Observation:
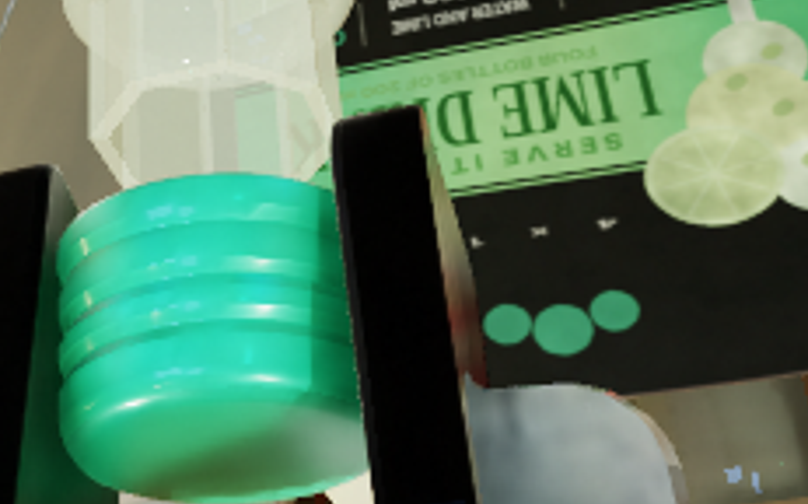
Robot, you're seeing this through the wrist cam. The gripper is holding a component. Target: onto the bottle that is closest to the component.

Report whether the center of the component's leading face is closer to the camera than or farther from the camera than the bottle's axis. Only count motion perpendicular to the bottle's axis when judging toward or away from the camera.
Farther
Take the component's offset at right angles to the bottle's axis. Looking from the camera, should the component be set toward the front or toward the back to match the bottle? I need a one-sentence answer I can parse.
It should be set toward the front.
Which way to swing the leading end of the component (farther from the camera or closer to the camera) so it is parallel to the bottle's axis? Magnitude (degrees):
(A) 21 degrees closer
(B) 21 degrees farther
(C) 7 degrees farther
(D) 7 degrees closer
C
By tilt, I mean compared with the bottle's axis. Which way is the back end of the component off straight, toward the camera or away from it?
Away from the camera, by 7°.
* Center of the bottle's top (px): [216, 139]
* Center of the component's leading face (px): [217, 243]
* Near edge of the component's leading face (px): [212, 165]
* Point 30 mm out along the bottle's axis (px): [235, 487]
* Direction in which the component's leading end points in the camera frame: [0.00, -0.84, 0.54]
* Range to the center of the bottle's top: 14.4 cm
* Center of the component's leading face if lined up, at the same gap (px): [220, 212]
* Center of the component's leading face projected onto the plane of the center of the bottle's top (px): [213, 171]
